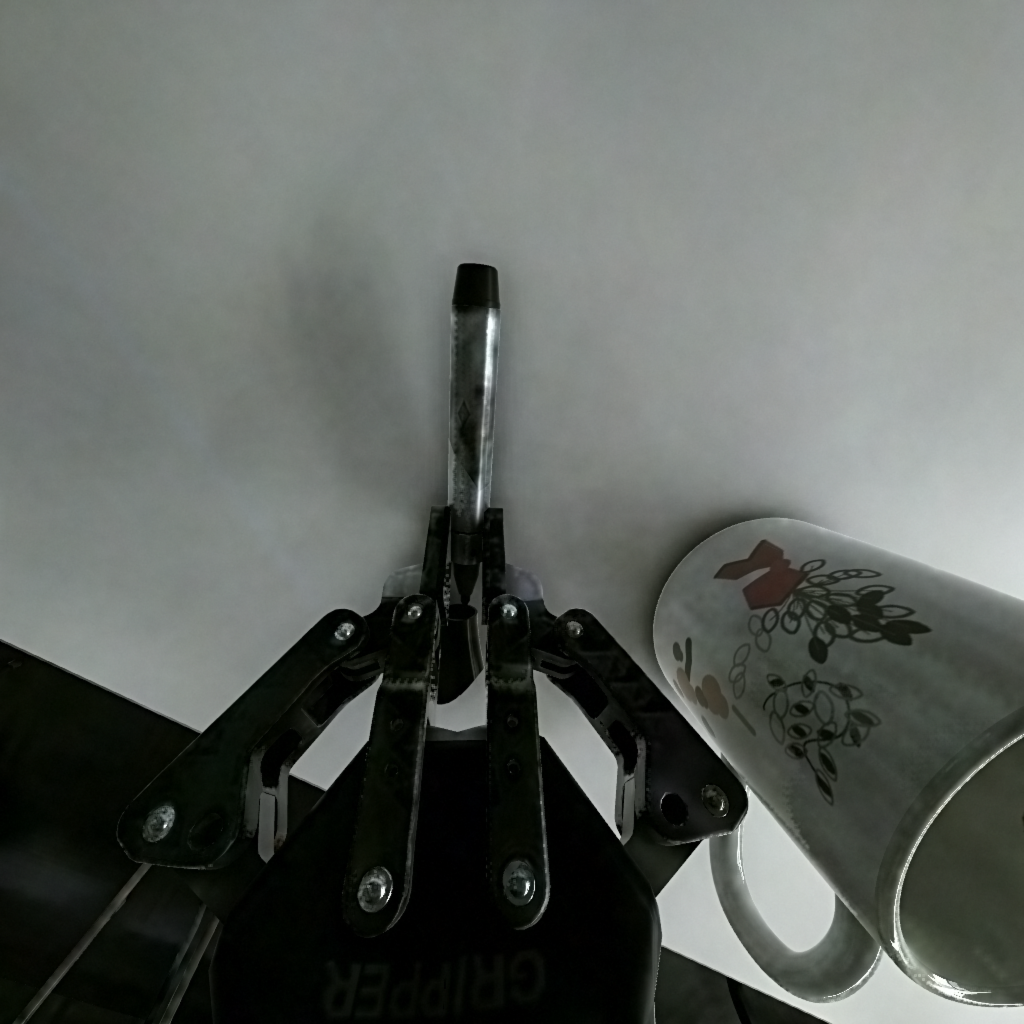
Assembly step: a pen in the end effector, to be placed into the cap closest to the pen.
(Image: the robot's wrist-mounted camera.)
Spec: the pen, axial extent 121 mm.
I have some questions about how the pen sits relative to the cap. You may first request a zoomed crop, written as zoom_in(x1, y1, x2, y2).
zoom_in(410, 540, 510, 640)
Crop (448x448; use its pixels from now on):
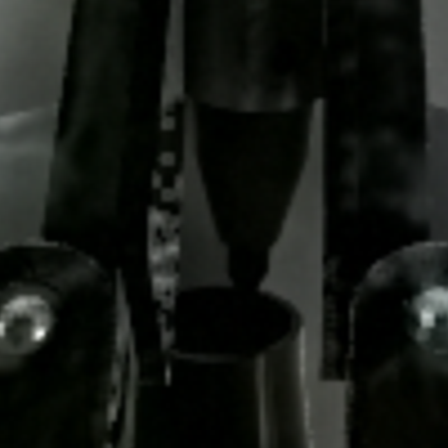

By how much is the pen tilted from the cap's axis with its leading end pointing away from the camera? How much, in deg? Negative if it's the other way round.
11

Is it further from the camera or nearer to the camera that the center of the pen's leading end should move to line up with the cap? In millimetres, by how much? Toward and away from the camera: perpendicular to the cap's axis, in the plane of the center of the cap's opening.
3 mm nearer

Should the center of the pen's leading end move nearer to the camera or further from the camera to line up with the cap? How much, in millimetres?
3 mm nearer

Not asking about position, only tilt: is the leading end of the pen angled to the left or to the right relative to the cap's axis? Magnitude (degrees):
1° right
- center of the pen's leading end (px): (246, 293)
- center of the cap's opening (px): (216, 320)
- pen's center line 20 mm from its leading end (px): (253, 104)
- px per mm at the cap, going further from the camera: 5.0
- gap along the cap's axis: 1 mm
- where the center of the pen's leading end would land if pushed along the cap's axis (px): (245, 307)
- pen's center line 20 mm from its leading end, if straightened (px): (257, 87)
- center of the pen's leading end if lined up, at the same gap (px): (216, 306)
